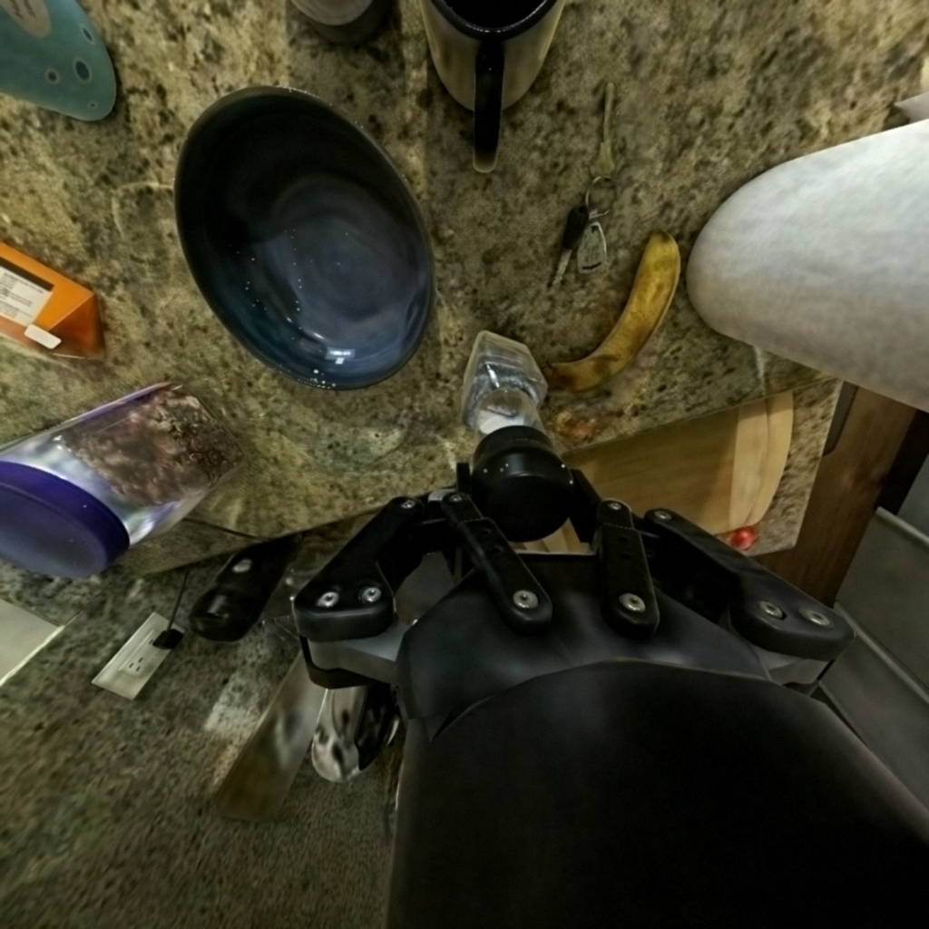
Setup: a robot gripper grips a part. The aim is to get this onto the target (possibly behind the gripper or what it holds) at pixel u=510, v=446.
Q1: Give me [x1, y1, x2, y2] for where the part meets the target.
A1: [450, 380, 610, 540]
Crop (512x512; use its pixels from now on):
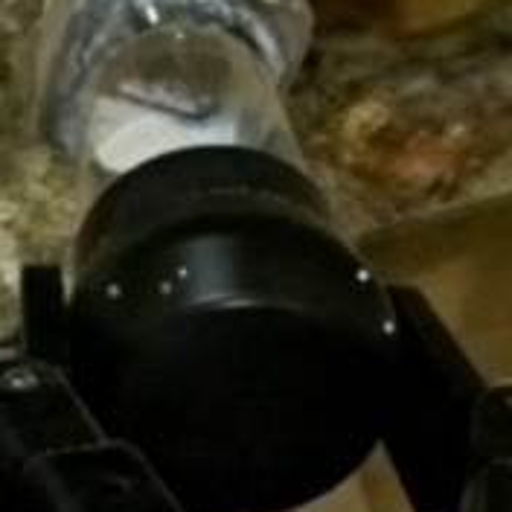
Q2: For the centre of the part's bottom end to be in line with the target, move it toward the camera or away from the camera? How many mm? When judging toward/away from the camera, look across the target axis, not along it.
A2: Toward, 3.0 mm
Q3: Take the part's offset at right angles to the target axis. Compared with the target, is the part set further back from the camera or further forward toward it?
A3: Further back
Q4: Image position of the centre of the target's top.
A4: (193, 212)
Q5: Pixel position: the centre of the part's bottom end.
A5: (205, 261)
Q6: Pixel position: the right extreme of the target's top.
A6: (308, 190)
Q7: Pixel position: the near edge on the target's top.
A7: (174, 111)
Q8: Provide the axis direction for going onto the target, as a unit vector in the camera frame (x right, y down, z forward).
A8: [0.03, -0.56, 0.83]
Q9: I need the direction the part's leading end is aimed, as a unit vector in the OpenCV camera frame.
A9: [0.02, -0.58, 0.82]
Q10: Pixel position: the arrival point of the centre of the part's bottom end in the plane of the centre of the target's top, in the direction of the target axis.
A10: (198, 224)
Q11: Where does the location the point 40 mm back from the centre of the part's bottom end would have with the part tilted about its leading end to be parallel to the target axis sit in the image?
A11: (232, 412)
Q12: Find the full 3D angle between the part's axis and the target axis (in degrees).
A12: 1°
